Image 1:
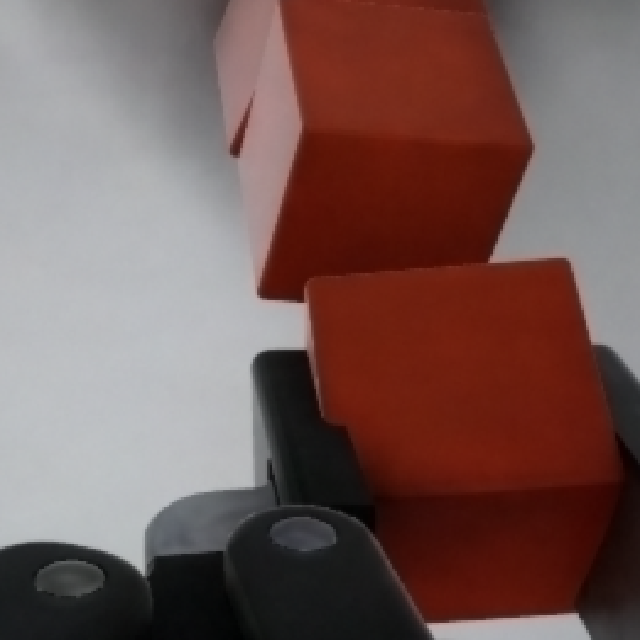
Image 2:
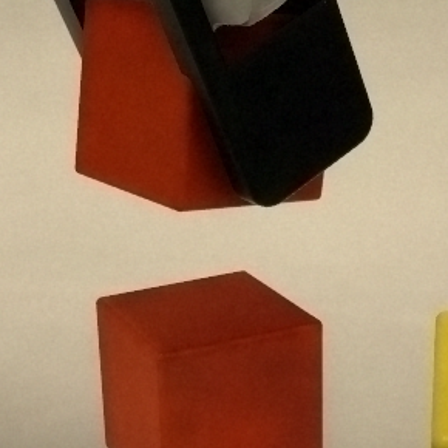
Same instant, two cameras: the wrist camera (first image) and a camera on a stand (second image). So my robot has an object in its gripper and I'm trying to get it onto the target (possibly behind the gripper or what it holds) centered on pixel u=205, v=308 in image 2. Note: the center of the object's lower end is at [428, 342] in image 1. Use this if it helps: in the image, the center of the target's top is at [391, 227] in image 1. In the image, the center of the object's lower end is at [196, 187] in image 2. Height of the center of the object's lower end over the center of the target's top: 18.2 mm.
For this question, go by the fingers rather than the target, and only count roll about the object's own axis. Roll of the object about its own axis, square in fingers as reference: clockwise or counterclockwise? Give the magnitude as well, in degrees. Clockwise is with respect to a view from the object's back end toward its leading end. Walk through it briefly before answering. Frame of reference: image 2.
Across its leading end, its midline runs from [122, 192] to [264, 182]
Square in the fingers, that would run from [117, 190] to [269, 183]
So it's rolled about 5° counterclockwise
Answer: counterclockwise, 5 degrees
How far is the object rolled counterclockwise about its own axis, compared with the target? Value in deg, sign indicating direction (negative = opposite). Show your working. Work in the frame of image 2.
Across its leading end, its midline runs from [122, 192] to [264, 182]
Matched to the target, that would run from [112, 187] to [275, 186]
So it's rolled about 14° counterclockwise
Answer: 14
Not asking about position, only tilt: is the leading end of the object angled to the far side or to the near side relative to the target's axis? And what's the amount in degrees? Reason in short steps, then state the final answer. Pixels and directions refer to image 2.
Leading end at [196, 187]
10 mm back along its center line: [202, 117]
If it were straight, that would be at [193, 117]
The difference has a component of 1.1 px to the far side
At about 1.6 px/mm, that's 1.1 / 1.6 = 0.7 mm
Its back end leans asin(0.7 / 10) = 4° that way, so its leading end points to the near side
Answer: near side, 4 degrees
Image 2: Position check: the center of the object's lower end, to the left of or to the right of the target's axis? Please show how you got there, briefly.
Leading end at [196, 187], target at [205, 308]
Gap along the axis ≈ 18.2 mm
Pushed straight on, it lands at [200, 306]
Its miss has a component of 4.5 px left
Scale that way ≈ 6.83 px/mm
Offset = 4.5 / 6.83 = 0.7 mm
Answer: left
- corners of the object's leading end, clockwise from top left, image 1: [304, 274], [570, 252], [540, 403], [304, 421]
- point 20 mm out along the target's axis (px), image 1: [422, 356]
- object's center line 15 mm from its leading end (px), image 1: [451, 466]
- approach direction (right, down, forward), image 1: [-0.03, -0.70, 0.71]
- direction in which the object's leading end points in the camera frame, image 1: [-0.03, -0.80, 0.61]
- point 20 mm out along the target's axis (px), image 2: [200, 175]
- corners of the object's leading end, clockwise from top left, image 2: [71, 173], [210, 164], [323, 201], [178, 213]
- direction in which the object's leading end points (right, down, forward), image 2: [-0.08, 0.96, 0.28]
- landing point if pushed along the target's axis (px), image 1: [400, 226]
